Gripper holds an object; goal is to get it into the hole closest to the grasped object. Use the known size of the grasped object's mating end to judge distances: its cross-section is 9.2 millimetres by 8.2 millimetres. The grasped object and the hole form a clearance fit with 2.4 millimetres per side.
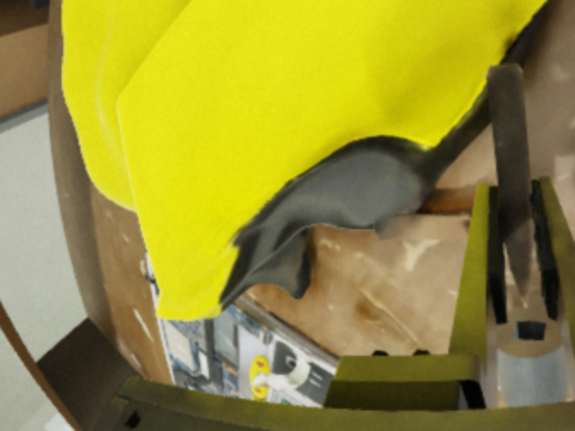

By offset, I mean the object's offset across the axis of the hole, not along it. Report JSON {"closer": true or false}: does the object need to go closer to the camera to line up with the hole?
{"closer": false}

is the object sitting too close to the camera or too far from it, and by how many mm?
too close to the camera, 1.8 mm

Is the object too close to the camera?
Yes.

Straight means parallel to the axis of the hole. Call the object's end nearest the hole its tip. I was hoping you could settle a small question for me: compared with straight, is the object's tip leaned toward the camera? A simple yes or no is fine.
No

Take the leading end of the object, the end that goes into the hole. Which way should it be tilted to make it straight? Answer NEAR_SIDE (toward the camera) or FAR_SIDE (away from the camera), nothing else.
NEAR_SIDE

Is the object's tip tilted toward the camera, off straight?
No.
